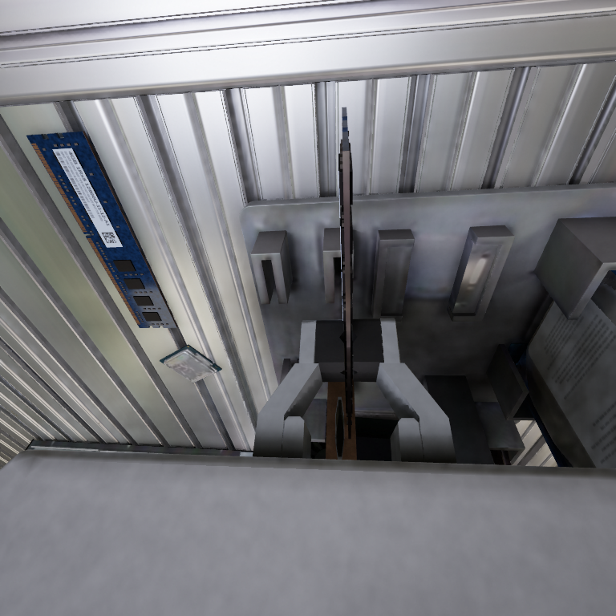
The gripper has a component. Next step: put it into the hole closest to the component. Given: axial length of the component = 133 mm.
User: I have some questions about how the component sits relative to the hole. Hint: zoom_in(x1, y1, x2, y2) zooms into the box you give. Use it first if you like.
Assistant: zoom_in(180, 220, 480, 520)
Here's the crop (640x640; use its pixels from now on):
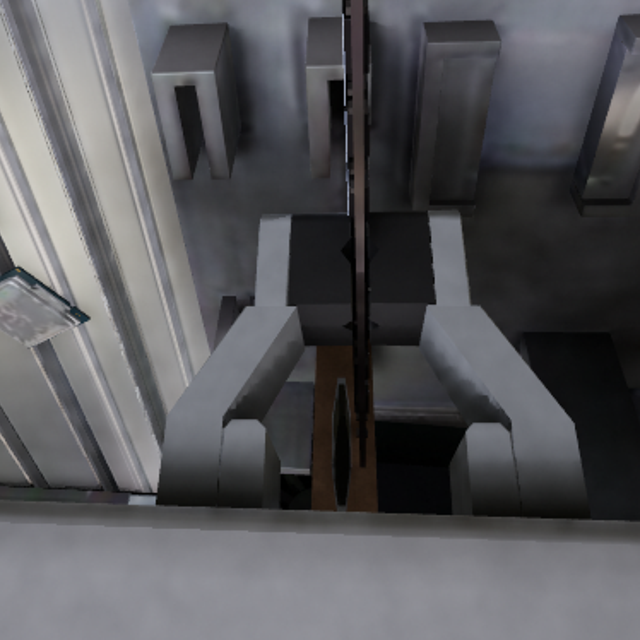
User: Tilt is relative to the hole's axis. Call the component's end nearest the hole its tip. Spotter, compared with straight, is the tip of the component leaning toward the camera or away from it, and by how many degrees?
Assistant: Away from the camera, 3°
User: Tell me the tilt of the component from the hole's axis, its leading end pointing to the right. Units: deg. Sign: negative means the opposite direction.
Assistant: +1
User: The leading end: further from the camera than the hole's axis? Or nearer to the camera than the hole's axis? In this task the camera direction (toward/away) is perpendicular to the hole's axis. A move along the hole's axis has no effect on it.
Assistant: further
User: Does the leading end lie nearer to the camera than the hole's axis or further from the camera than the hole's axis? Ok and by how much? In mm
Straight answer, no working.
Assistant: 7 mm further
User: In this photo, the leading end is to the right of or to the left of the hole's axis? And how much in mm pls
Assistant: 5 mm right
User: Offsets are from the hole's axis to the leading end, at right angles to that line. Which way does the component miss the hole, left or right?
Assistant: right
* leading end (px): [361, 405]
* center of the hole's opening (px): [341, 440]
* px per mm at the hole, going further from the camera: 3.9
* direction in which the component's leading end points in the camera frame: [0.09, 0.70, 0.71]
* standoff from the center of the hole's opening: 5 mm
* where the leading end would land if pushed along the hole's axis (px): [361, 416]
